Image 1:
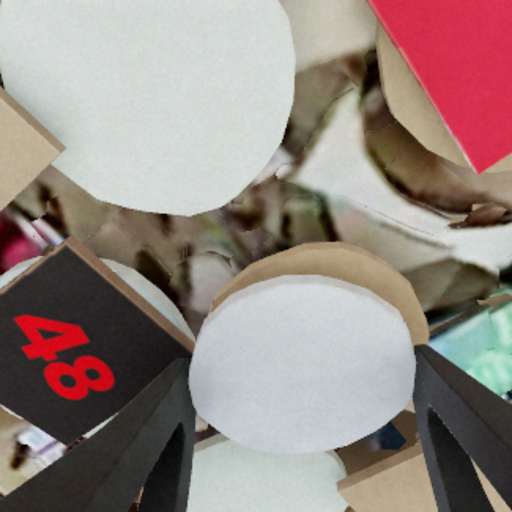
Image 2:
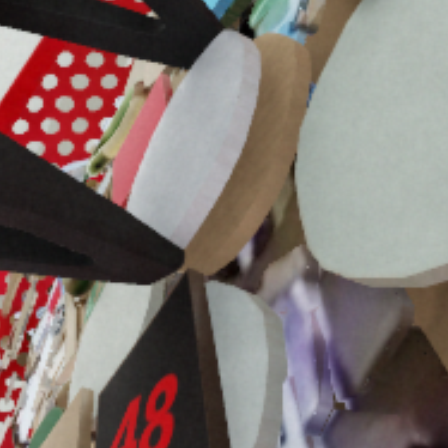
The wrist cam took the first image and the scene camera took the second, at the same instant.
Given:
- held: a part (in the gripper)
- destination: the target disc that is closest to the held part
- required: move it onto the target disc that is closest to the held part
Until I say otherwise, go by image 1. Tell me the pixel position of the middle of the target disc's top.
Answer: x=314, y=351

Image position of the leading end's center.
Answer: x=302, y=371

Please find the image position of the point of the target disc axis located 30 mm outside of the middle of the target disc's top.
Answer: x=326, y=446

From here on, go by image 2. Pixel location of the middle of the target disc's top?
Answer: x=220, y=149

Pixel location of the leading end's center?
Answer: x=194, y=149

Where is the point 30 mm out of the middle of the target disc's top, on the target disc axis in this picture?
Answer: x=96, y=92

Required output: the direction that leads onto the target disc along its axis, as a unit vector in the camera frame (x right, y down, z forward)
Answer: [0.90, 0.40, 0.15]

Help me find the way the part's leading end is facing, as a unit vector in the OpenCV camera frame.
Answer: [0.90, 0.41, 0.15]

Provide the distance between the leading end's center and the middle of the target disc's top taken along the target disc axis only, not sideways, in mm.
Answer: 6 mm

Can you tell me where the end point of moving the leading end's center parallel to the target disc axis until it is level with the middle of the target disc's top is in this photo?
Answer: x=219, y=160

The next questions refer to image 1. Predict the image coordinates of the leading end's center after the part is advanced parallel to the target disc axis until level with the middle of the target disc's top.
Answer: x=301, y=354
